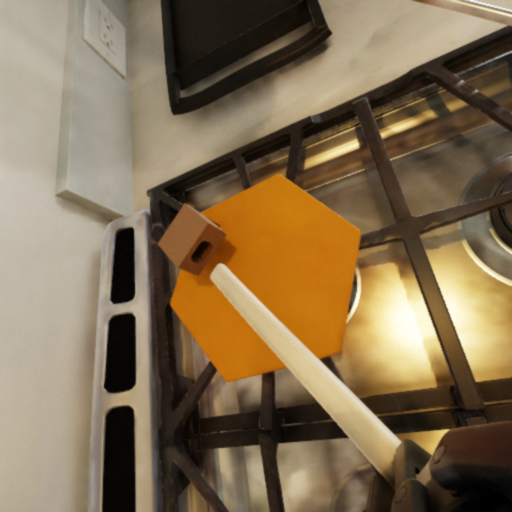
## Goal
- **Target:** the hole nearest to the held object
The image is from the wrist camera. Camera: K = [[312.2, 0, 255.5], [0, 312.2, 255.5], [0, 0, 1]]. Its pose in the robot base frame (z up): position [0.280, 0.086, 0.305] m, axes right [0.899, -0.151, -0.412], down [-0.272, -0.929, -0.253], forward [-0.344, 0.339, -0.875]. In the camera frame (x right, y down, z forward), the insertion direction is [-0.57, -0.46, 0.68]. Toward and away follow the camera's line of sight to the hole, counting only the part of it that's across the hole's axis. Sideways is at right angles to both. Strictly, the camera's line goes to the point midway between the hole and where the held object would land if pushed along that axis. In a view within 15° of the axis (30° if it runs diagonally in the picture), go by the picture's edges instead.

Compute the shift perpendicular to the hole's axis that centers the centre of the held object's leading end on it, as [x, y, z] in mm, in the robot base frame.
[1.7, 3.1, 5.2]
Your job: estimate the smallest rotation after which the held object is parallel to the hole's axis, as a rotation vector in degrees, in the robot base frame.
[1, 1, 1]
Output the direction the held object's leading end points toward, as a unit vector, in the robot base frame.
[-0.61, 0.75, -0.26]
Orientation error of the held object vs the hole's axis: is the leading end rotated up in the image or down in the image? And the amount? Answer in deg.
1 degree up
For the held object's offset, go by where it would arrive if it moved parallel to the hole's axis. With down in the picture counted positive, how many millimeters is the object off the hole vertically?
2.0 mm
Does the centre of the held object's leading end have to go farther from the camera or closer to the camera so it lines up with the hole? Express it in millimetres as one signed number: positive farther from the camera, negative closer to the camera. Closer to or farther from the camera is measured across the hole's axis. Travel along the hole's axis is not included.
-6.0
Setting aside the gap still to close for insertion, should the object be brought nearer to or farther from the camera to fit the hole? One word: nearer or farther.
nearer
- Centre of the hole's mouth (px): (201, 252)
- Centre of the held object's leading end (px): (216, 270)
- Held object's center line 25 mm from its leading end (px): (232, 287)
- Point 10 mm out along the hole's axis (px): (207, 258)
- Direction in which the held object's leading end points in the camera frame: [-0.55, -0.46, 0.69]
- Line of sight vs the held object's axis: 43 degrees
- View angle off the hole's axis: 40 degrees
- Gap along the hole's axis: 19.9 mm
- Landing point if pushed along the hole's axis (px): (204, 258)
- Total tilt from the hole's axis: 2 degrees
